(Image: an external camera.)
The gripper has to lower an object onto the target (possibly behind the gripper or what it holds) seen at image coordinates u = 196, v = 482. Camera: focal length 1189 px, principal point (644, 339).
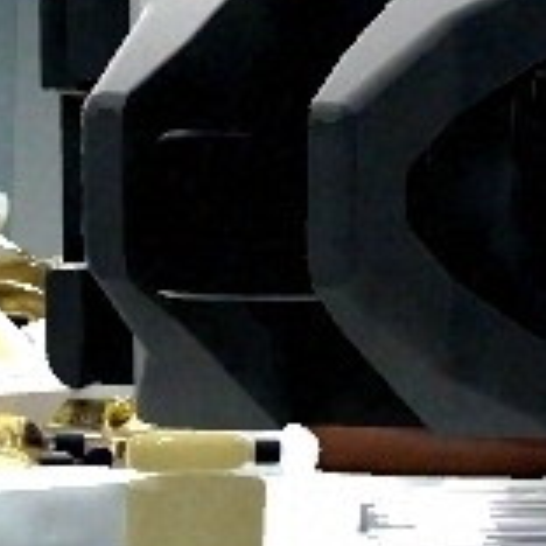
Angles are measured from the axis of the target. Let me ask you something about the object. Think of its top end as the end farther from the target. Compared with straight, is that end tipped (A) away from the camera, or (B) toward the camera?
B

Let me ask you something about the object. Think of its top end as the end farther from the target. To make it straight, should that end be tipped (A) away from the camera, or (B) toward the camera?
A

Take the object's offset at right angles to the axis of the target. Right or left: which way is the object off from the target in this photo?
It's off to the right.

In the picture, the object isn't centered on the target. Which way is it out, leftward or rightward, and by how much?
Rightward, 3.6 mm

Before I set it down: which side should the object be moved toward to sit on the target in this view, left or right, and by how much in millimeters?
Left, 3.6 millimeters
